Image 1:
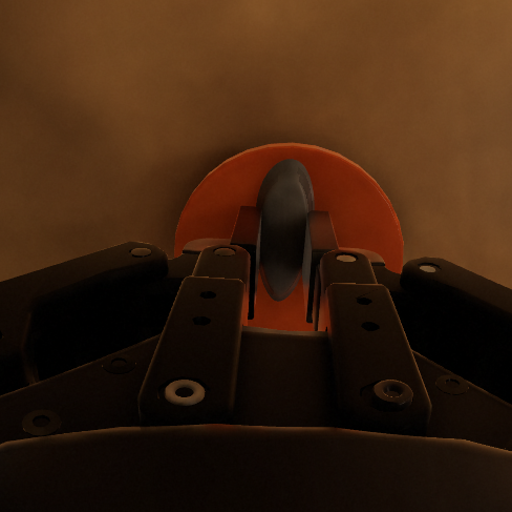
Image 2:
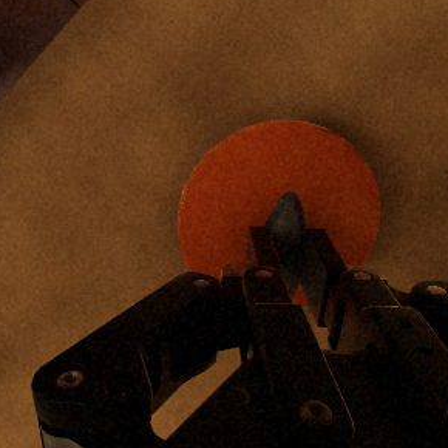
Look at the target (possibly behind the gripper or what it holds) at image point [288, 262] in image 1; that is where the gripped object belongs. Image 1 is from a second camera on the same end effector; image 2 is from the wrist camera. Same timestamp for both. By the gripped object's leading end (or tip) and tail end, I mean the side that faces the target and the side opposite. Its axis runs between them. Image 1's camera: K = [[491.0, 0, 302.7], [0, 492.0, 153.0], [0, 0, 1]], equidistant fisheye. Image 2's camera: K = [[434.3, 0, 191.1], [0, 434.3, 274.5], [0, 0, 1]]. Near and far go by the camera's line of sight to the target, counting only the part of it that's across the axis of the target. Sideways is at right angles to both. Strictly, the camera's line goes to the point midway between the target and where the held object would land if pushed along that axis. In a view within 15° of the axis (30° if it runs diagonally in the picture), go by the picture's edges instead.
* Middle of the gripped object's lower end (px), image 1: [283, 234]
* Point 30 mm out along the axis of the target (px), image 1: [287, 306]
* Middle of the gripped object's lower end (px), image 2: [281, 254]
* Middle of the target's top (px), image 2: [278, 228]
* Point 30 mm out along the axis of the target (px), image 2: [294, 262]
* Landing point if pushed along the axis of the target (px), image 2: [280, 253]
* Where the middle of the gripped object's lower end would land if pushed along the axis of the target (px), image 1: [283, 233]
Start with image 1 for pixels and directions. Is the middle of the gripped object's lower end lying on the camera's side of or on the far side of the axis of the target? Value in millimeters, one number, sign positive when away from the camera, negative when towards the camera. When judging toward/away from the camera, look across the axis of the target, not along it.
-10.3
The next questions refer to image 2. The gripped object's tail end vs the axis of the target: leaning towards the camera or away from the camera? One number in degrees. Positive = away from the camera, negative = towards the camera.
-1.4
